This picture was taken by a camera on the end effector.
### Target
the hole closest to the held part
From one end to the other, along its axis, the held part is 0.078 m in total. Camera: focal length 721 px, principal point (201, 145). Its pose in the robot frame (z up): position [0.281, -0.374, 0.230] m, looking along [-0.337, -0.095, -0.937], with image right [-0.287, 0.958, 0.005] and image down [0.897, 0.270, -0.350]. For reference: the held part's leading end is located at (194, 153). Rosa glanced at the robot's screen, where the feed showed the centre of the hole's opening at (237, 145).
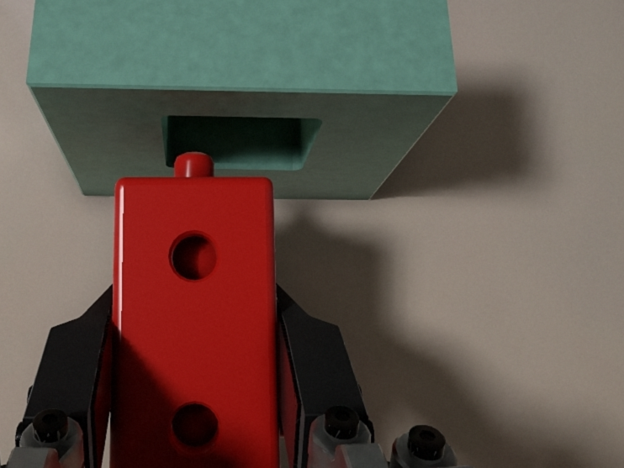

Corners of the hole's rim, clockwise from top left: (160, 115), (324, 118), (301, 170), (166, 167)
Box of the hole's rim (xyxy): [160, 115, 324, 170]
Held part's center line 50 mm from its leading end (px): (194, 366)
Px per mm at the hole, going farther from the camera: 1.4
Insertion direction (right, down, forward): [0.02, -0.94, 0.35]
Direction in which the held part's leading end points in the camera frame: [0.00, -0.98, 0.20]
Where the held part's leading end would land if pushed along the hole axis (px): (194, 140)
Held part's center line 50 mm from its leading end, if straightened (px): (189, 367)
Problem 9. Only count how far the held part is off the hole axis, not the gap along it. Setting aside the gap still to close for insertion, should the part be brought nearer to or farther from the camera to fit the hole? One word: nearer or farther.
farther
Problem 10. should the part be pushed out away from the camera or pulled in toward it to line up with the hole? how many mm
pushed out away from the camera, 3.4 mm
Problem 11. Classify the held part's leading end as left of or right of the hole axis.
Left
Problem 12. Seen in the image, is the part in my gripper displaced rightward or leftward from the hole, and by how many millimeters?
Leftward, 10.7 mm
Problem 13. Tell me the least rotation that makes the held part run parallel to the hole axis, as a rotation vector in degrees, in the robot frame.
[2, -9, -1]
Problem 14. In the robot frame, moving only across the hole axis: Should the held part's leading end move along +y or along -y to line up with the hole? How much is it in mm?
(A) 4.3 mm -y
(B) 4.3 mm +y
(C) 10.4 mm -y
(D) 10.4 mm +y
D
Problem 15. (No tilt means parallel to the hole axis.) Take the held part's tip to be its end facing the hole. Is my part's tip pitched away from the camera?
No.
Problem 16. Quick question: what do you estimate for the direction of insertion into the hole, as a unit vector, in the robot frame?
[-0.96, -0.27, 0.00]
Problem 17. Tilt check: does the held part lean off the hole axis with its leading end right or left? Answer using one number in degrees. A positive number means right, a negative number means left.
-1
